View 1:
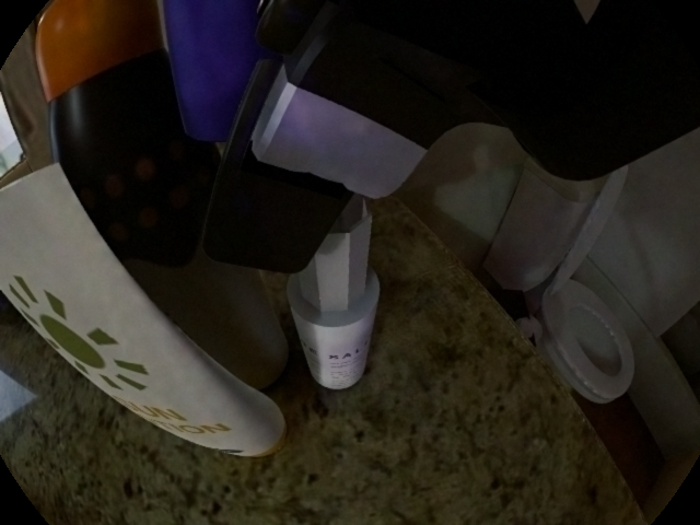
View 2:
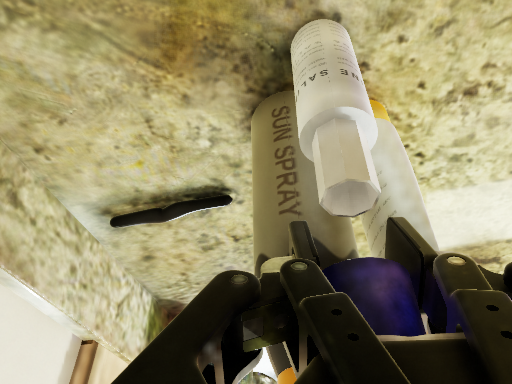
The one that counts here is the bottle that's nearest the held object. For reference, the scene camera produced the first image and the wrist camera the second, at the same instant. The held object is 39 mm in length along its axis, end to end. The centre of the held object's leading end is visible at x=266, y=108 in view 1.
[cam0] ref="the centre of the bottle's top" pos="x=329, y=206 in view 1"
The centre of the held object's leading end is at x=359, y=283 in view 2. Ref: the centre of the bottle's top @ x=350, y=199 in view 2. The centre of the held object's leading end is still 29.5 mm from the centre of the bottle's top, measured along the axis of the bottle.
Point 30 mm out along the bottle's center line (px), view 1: x=326, y=98
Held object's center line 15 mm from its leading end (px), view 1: x=260, y=39
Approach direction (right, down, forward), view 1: [-0.02, 0.66, 0.75]
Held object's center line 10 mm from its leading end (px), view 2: x=364, y=309
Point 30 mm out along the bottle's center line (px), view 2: x=363, y=265
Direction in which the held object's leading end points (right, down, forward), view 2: [-0.01, -0.73, 0.68]
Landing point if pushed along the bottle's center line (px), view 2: x=347, y=219
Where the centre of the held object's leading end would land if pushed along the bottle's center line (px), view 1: x=282, y=215
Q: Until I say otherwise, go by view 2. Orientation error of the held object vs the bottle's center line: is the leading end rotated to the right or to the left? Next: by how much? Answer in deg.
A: 0.9° left
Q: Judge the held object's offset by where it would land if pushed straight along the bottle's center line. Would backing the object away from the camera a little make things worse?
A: Yes
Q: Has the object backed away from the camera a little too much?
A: Yes
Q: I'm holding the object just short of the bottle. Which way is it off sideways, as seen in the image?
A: Left.
